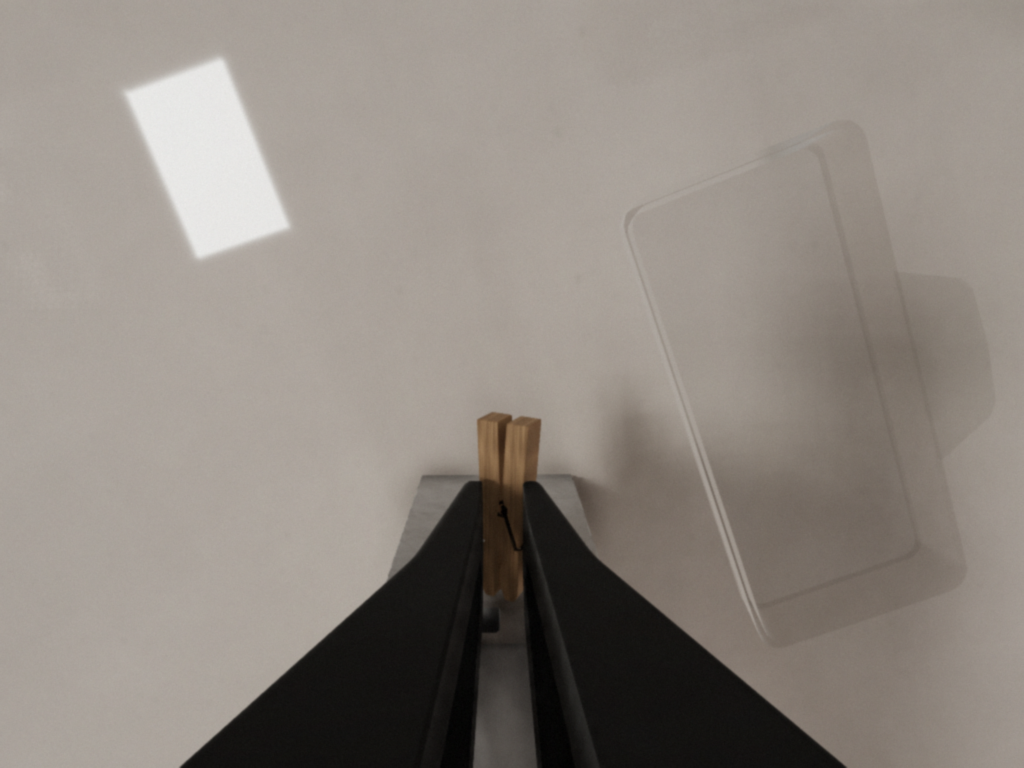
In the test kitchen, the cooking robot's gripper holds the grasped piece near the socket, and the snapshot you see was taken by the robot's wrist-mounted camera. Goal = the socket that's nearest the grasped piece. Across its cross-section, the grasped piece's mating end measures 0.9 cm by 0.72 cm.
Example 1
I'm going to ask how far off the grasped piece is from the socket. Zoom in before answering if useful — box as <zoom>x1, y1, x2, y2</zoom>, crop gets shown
<zoom>320, 360, 600, 640</zoom>
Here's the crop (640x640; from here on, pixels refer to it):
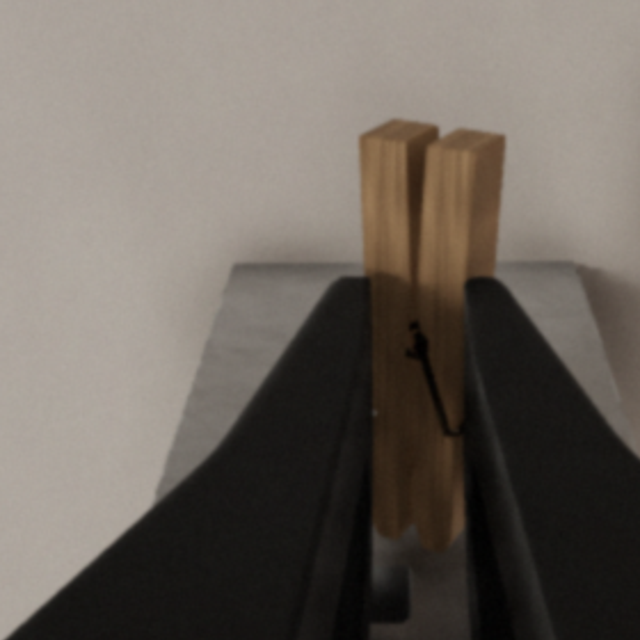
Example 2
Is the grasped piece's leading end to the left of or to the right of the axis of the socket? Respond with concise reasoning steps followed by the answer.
Leading end at x=425, y=527, socket at x=354, y=594
Gap along the axis ≈ 2.5 mm
Pushed straight in, it lands at x=425, y=551
Its miss has a component of 70.9 px to the right
Scale that way ≈ 11.39 px/mm
Offset = 70.9 / 11.39 = 6.2 mm
So: Right
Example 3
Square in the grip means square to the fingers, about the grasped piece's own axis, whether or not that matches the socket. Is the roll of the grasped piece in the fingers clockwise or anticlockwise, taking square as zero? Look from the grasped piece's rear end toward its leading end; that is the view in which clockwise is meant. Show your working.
Across its leading end, its midline runs from x=385, y=515 to x=465, y=538
Square in the fingers, that would run from x=380, y=526 to x=469, y=527
So it's rolled about 27° clockwise
So: Clockwise
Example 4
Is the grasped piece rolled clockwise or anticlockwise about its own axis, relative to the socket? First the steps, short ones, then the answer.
Across its leading end, its midline runs from x=385, y=515 to x=465, y=538
Matched to the socket, that would run from x=380, y=526 to x=469, y=527
So it's rolled about 27° clockwise
So: Clockwise
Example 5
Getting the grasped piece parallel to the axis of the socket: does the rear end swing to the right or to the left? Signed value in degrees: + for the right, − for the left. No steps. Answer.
-1
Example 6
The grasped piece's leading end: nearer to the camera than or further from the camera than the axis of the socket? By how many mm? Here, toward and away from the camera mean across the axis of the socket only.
Further, 6.0 mm
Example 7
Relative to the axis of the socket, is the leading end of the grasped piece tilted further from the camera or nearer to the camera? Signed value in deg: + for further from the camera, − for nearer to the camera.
0
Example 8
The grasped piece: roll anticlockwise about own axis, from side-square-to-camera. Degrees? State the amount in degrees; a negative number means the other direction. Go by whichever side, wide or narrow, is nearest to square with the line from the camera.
-25
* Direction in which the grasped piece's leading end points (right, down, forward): [-0.02, 0.98, 0.21]
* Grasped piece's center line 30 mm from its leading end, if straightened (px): x=425, y=209
